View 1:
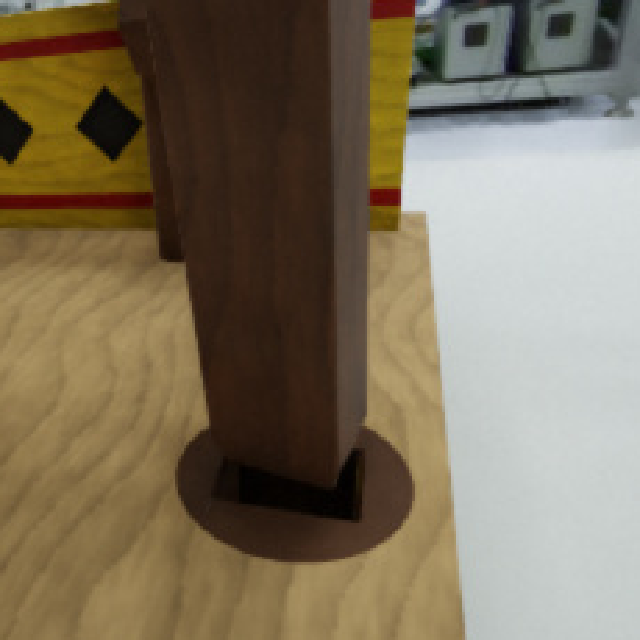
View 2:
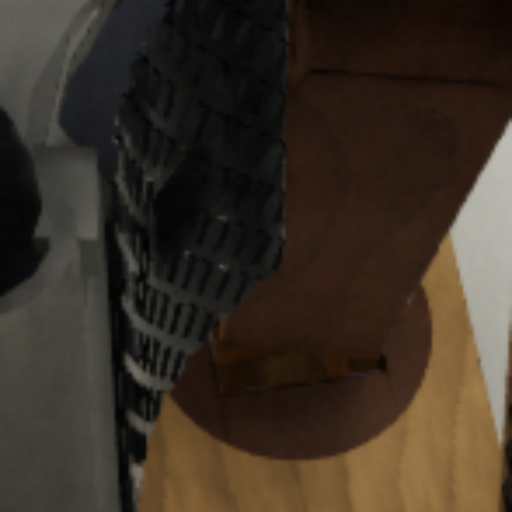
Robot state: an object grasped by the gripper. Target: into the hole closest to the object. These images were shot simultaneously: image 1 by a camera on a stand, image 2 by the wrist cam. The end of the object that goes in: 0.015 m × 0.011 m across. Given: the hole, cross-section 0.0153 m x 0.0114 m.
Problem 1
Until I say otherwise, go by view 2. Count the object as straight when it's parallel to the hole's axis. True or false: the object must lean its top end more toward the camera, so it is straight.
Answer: False
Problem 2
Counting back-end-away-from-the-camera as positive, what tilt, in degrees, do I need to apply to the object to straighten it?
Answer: 5 degrees
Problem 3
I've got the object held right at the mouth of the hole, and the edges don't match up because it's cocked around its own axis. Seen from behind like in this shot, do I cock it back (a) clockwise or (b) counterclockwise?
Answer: b
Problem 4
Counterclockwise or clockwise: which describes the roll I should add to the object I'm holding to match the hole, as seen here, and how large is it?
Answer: Counterclockwise, 12°.
